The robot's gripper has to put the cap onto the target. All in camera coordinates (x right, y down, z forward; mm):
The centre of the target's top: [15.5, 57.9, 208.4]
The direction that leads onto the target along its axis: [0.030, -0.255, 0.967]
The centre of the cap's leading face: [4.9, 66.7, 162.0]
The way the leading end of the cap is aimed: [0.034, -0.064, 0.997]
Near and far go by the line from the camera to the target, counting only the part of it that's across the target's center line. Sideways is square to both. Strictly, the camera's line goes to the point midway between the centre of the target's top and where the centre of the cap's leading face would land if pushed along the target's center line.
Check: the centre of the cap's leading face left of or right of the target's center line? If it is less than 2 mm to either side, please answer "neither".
Left
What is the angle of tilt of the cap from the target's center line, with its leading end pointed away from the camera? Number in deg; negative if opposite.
11.1
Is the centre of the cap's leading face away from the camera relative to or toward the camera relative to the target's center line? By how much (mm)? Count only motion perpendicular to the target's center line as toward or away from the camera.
4 mm toward
